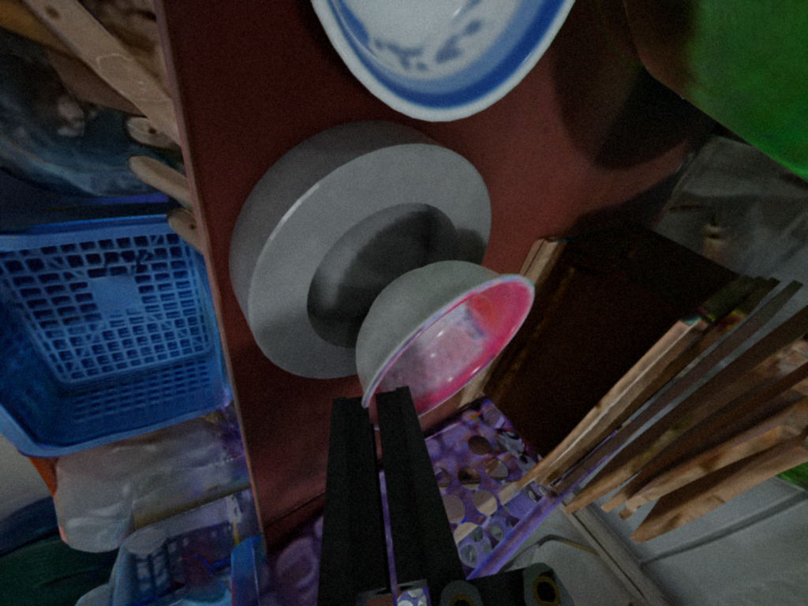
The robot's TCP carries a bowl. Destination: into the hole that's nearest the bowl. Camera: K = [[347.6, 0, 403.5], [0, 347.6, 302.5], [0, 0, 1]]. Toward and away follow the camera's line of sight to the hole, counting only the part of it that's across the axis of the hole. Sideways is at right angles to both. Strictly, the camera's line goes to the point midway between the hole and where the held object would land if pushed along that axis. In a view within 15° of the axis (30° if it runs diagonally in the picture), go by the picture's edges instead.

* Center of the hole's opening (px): [390, 283]
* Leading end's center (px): [405, 303]
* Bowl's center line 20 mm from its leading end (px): [432, 334]
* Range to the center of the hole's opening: 14.9 cm
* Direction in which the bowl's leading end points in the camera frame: [-0.57, -0.65, 0.50]
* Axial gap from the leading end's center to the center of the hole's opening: 2.8 mm
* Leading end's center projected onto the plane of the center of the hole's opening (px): [402, 299]
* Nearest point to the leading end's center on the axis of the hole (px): [393, 287]
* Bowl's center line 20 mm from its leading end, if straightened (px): [431, 332]

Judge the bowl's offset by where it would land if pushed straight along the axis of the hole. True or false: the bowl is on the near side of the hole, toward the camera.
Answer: False

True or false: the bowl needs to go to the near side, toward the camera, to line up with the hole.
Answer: True

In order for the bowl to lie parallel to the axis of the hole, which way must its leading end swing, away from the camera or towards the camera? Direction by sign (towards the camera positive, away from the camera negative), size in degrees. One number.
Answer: -5
